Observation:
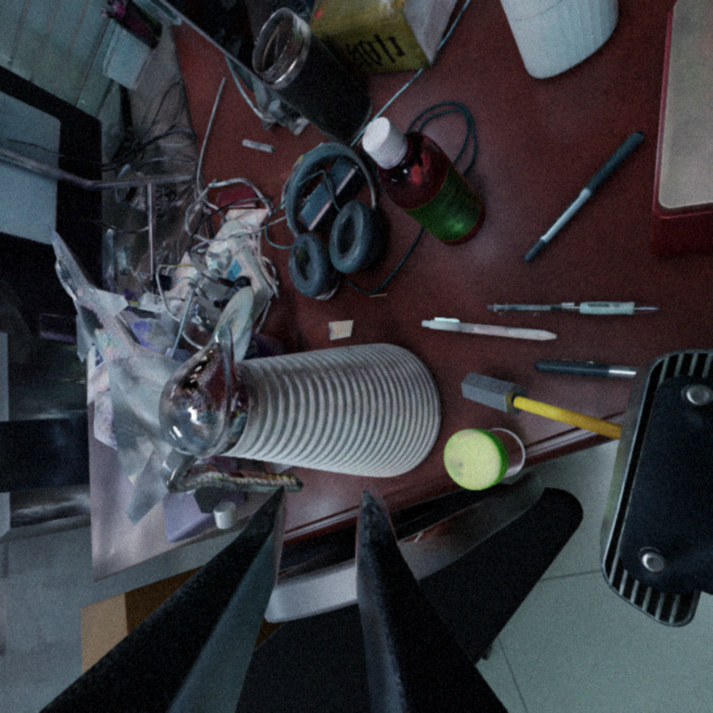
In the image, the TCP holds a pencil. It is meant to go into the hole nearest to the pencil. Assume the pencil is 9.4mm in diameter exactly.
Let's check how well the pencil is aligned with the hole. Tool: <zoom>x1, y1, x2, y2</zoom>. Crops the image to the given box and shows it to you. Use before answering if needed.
<zoom>490, 330, 590, 430</zoom>
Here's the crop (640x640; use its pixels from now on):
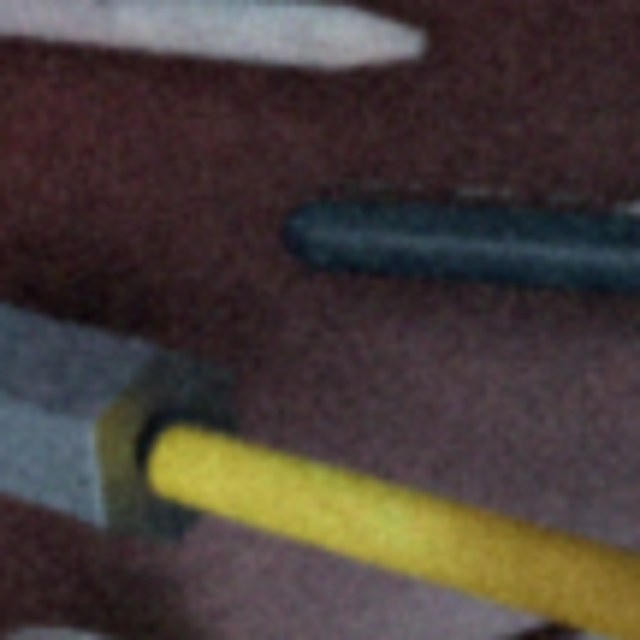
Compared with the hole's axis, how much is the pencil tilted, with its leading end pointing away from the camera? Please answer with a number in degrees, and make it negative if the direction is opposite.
-1.3
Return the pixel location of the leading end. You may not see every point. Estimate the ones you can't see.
(177, 461)
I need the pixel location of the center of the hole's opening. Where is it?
(167, 446)
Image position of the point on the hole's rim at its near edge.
(137, 436)
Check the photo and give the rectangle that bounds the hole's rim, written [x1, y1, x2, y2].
[134, 403, 200, 488]
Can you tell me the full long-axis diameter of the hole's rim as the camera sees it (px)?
87 px
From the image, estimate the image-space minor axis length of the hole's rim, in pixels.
62 px
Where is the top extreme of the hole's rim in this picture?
(180, 404)
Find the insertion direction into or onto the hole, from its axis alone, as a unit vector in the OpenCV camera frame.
[-0.39, -0.13, 0.91]
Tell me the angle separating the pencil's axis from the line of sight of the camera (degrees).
50.6 degrees
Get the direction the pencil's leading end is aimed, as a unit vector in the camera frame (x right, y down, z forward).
[-0.42, -0.13, 0.90]
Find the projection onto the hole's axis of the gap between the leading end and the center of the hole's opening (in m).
0.0020 m
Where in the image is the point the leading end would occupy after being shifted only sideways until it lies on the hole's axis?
(180, 449)
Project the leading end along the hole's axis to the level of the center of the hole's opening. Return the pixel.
(164, 457)
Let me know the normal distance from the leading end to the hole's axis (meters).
0.0015 m
